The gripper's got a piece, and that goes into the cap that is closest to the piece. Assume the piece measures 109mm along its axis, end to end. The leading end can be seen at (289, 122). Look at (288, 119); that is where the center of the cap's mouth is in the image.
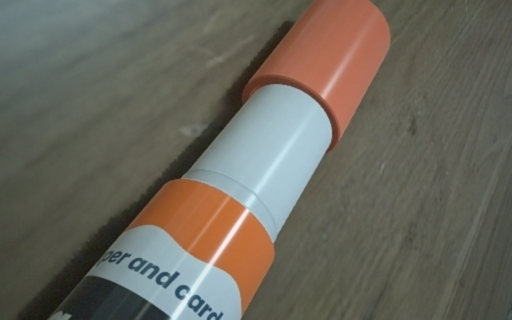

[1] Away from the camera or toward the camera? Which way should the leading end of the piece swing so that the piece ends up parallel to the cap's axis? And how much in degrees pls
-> Toward, 7 degrees

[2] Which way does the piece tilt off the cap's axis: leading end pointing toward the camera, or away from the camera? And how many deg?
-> Away, 7 degrees

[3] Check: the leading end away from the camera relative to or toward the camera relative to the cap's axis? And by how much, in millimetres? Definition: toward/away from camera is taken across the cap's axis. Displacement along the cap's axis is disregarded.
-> Toward, 1.7 mm

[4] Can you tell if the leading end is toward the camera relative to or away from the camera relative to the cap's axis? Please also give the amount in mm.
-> Toward, 1.7 mm
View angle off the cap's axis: 53 degrees
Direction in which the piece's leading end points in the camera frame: [0.46, -0.65, 0.61]
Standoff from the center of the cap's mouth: 1.9 mm
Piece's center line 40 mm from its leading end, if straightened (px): (190, 272)
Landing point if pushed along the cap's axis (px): (292, 117)
